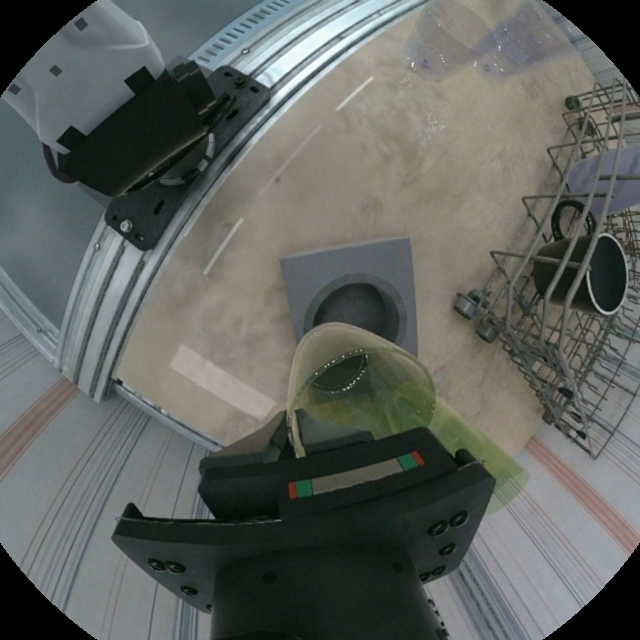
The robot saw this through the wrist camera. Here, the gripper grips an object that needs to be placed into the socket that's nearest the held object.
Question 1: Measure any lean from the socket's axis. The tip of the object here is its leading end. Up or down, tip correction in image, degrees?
Up 3.4°

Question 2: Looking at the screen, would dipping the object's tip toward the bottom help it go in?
No

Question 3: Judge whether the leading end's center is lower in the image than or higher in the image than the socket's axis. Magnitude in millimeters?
21.4 mm lower

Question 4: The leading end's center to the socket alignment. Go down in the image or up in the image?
Up

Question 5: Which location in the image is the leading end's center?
(332, 358)

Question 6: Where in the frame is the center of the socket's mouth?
(358, 327)

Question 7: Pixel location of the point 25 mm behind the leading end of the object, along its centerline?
(339, 370)

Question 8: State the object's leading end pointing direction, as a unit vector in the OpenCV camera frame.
[-0.17, -0.23, 0.96]

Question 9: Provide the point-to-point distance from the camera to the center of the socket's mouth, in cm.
22.9 cm

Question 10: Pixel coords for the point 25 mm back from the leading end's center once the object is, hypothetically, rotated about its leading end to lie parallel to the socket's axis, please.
(338, 372)

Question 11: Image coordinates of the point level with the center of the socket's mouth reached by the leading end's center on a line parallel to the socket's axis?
(329, 352)
